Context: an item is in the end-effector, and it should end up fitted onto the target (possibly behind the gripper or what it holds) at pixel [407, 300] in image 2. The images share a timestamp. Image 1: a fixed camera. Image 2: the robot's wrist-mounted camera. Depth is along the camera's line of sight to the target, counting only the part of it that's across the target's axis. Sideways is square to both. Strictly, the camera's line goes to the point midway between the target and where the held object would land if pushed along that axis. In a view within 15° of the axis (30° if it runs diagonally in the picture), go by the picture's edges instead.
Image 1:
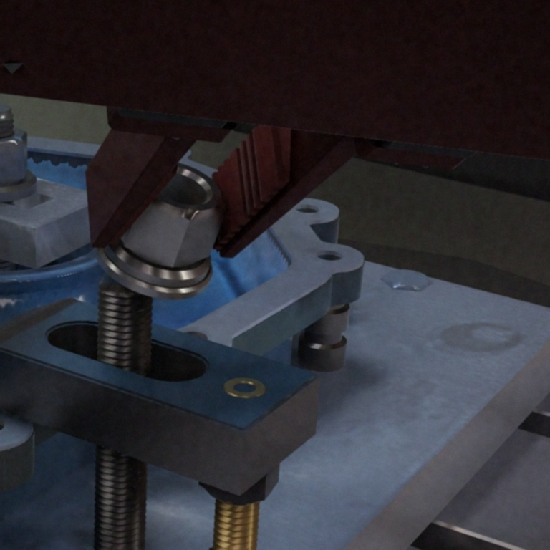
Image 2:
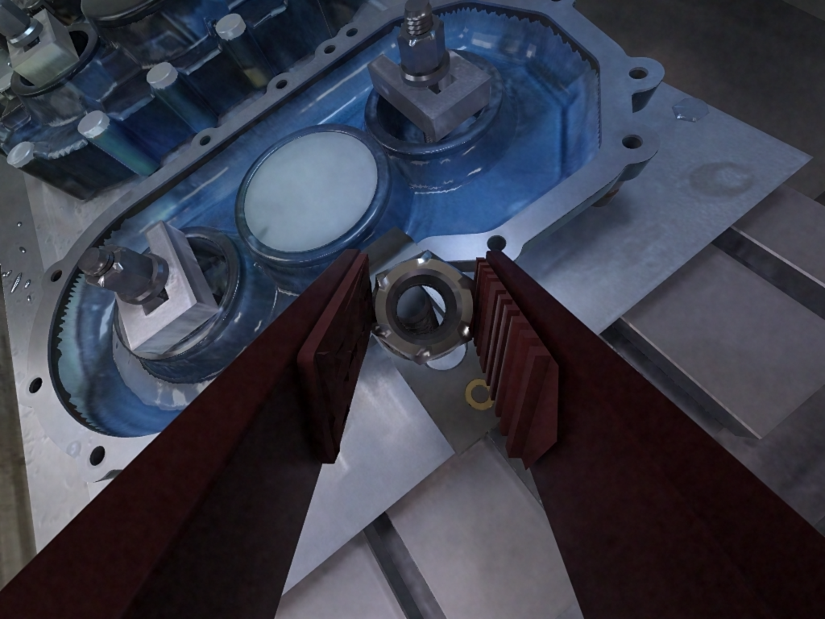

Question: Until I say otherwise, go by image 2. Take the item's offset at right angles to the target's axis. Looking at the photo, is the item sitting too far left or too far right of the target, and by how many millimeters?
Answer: Too far right, 2.4 mm
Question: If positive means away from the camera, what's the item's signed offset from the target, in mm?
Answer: -7.4 mm
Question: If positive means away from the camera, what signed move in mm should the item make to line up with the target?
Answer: +7.4 mm
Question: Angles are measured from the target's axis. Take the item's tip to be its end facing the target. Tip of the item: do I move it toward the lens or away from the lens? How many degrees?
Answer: Toward the lens, 19°
